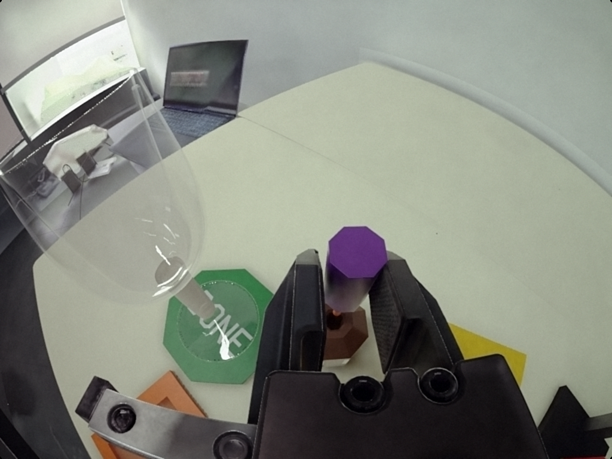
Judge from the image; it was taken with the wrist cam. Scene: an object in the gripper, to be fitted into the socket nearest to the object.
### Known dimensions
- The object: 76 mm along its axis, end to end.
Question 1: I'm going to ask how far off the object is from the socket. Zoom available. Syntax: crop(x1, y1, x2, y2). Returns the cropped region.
crop(280, 270, 380, 370)
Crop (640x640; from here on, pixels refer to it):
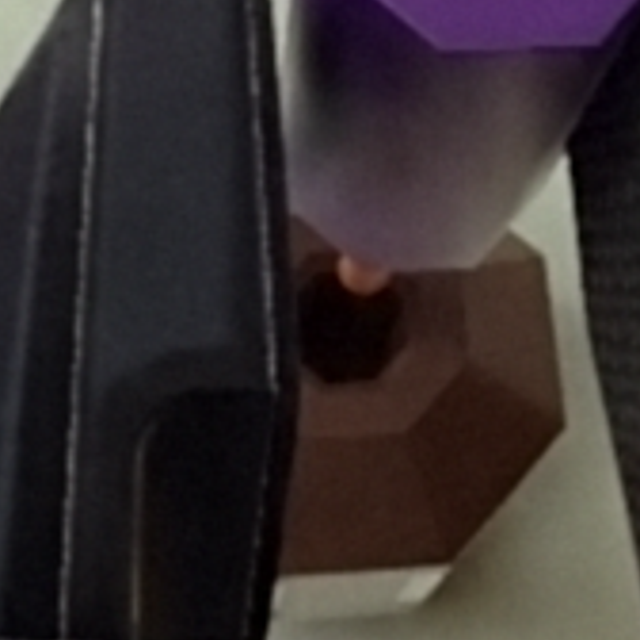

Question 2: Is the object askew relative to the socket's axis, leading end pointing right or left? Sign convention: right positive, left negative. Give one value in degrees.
-1.7

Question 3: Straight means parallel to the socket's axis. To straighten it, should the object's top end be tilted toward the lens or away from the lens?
Away from the lens, 4.4 degrees.

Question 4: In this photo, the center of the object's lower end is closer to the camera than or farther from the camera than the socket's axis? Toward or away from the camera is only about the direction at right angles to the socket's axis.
farther

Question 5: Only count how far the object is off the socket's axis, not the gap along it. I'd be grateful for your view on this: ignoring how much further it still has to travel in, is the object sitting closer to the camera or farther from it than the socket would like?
farther

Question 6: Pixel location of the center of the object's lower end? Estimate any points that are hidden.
(363,274)

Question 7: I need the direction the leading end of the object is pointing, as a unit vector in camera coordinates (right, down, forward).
[0.02, 0.54, 0.84]

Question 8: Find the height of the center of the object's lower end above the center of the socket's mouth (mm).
7.4

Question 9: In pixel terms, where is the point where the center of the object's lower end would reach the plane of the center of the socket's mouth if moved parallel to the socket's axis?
(357,299)
